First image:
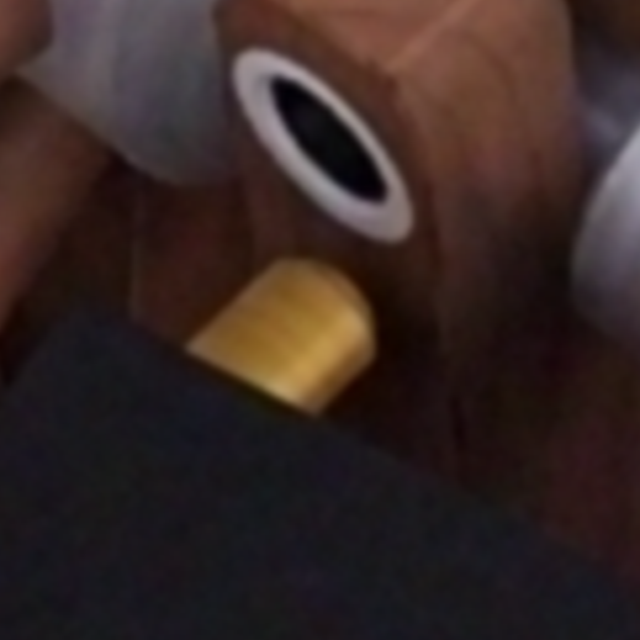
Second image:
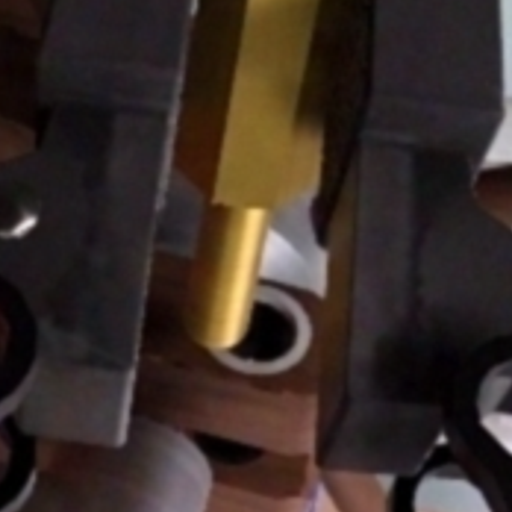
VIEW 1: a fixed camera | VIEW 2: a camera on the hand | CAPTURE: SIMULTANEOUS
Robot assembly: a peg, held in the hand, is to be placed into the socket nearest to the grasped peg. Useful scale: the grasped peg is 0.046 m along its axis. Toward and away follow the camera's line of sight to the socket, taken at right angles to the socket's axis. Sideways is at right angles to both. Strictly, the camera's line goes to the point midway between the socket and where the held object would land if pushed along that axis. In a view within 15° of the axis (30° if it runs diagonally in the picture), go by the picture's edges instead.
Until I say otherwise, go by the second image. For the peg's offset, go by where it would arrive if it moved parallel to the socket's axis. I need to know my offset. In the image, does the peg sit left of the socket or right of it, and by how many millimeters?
Left of it, 3.2 mm
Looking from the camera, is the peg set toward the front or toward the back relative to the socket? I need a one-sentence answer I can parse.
It is set toward the front.
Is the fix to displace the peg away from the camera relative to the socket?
Yes
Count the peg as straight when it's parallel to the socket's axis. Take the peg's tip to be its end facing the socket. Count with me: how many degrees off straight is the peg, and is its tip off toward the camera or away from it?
2 degrees, away from the camera.
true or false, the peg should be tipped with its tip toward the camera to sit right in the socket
true
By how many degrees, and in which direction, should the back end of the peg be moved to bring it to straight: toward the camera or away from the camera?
2°, away from the camera
